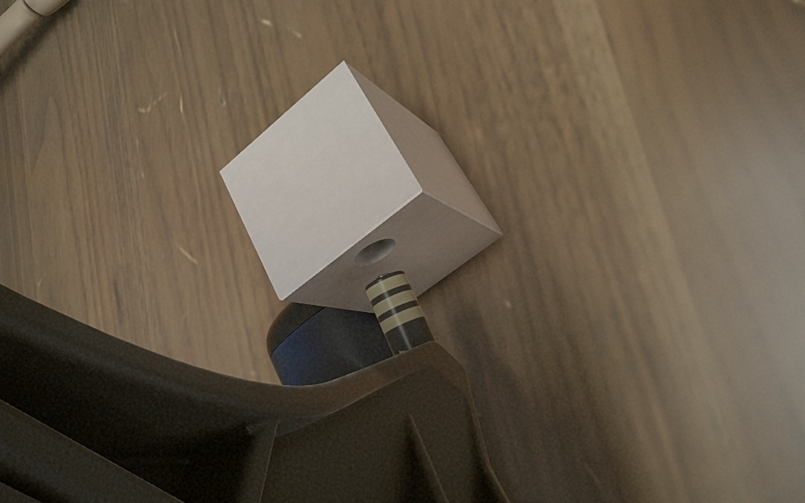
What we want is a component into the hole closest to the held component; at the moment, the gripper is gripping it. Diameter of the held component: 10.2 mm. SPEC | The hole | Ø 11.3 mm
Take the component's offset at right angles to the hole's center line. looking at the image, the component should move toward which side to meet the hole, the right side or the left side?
the right side
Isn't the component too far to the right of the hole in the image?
No
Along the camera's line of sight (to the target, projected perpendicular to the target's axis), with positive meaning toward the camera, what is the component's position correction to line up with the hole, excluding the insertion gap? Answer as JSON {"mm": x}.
{"mm": -3.1}
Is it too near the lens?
Yes
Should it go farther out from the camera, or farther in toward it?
Farther out from the camera, 3.1 mm.
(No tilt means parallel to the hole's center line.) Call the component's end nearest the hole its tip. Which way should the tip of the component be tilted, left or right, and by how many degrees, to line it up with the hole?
Left, 5 degrees
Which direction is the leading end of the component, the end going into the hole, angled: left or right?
right
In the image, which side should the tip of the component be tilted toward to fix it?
Left
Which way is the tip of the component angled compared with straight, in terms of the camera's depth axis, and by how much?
Toward the camera, 9°
